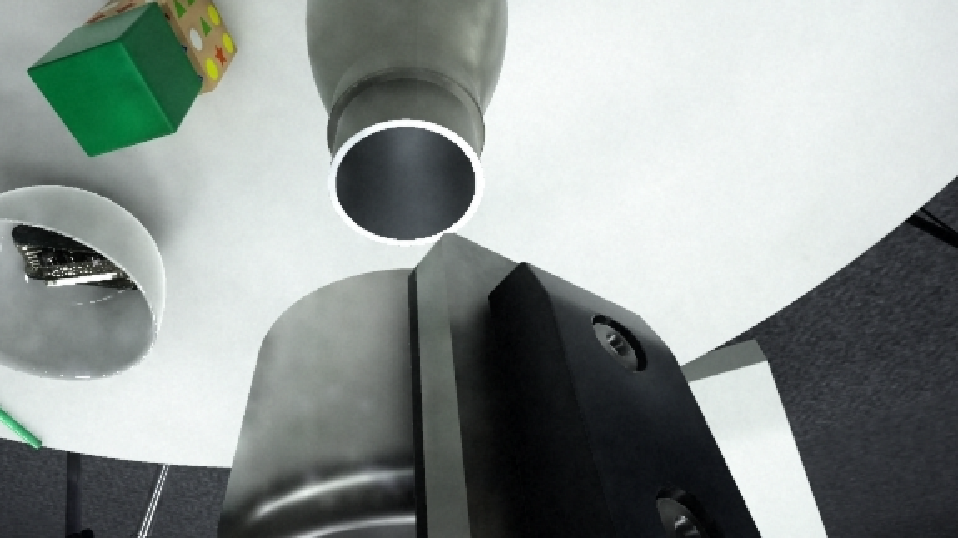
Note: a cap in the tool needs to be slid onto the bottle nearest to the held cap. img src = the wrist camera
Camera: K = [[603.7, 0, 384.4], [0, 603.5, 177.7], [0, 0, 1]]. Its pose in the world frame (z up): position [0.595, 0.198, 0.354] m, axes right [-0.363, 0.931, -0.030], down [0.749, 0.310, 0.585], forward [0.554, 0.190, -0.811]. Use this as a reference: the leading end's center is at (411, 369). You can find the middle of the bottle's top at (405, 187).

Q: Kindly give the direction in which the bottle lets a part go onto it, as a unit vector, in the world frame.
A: [0.00, 0.00, -1.00]
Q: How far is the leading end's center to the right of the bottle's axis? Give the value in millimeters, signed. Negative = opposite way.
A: 1
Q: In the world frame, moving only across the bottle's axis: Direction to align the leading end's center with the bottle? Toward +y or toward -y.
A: +y
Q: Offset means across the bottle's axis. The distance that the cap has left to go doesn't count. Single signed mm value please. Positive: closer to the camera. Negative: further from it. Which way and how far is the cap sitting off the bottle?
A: 8
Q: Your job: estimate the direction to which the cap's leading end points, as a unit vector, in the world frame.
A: [0.01, -0.01, -1.00]
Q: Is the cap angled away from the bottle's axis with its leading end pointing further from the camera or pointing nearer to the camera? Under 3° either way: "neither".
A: neither
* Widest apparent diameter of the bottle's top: 156 px
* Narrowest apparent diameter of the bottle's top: 125 px
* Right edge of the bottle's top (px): (484, 187)
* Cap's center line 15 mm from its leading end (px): (413, 484)
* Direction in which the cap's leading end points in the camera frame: [0.02, -0.58, 0.81]
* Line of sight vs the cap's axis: 53°
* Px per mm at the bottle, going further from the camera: 3.9
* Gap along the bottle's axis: 51 mm
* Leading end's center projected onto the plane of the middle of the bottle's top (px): (409, 154)
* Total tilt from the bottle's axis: 1°
